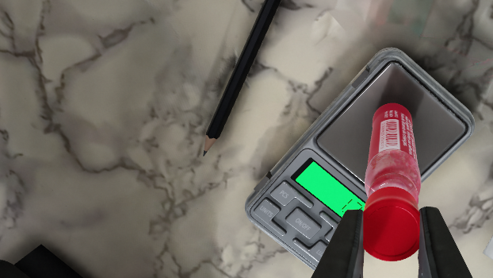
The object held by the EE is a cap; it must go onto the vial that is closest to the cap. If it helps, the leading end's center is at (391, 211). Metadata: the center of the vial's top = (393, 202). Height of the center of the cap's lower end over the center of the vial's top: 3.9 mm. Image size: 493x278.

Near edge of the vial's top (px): (393, 178)
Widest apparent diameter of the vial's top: 51 px
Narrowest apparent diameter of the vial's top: 45 px
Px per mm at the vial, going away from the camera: 2.9
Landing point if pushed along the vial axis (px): (391, 202)
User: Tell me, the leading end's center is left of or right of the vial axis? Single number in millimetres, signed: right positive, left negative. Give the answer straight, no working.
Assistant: -1
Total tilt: 4 degrees
